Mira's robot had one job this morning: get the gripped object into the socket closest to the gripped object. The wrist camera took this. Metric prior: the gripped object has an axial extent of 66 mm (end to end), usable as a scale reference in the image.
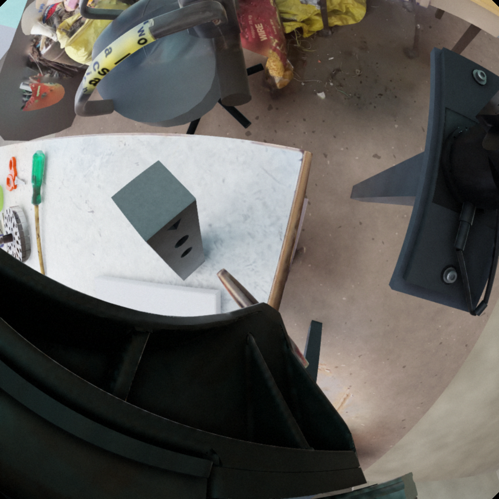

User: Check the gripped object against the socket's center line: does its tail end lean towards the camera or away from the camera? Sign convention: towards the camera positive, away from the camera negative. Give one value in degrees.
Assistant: 5
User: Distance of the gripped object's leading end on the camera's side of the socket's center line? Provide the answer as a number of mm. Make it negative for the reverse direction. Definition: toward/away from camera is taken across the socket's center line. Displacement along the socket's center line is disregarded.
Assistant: 2
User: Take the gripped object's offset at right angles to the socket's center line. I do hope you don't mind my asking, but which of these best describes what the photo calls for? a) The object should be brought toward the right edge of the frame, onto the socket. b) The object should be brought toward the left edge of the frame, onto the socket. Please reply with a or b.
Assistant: b
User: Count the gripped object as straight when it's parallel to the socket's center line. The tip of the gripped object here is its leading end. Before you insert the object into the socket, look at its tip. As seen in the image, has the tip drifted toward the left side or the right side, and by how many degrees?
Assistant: The right side, 3 degrees
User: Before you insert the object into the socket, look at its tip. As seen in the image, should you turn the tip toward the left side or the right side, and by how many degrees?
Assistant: The left side, 3 degrees
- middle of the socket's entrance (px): (181, 241)
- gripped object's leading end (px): (220, 271)
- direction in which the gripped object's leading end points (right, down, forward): [-0.66, -0.73, 0.17]
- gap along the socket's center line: 26 mm
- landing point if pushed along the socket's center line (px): (186, 235)
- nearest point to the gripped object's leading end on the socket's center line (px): (214, 277)
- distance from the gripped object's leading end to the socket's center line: 4 mm
